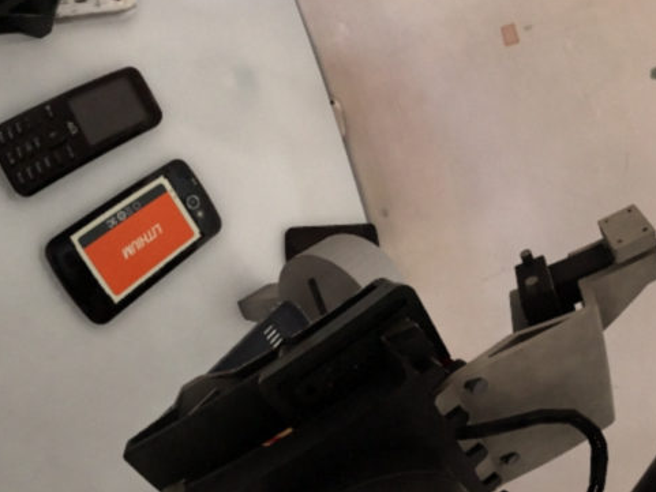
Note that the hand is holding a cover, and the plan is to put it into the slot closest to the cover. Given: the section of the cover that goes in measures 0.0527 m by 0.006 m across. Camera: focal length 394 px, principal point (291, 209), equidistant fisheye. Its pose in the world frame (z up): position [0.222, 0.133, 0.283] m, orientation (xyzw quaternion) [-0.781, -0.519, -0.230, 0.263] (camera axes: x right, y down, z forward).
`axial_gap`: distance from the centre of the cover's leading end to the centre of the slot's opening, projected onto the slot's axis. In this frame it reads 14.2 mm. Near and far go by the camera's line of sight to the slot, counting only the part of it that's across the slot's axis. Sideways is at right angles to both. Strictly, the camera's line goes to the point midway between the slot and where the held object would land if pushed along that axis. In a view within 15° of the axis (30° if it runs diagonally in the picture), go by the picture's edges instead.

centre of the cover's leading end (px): (311, 326)
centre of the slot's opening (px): (325, 316)
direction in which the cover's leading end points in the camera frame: [0.59, -0.48, 0.65]
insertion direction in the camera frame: [0.69, -0.32, 0.65]
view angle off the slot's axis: 54°
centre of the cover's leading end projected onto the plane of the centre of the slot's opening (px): (326, 315)

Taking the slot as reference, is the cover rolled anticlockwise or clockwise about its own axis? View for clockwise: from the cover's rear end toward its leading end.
anticlockwise

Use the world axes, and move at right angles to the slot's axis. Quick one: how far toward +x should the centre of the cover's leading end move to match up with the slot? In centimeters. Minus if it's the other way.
0.1

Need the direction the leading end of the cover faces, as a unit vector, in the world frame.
[-0.18, 0.98, -0.04]

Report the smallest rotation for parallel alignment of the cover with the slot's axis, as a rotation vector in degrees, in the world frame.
[2, 0, -10]

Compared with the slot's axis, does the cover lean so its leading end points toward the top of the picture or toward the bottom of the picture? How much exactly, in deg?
10° up
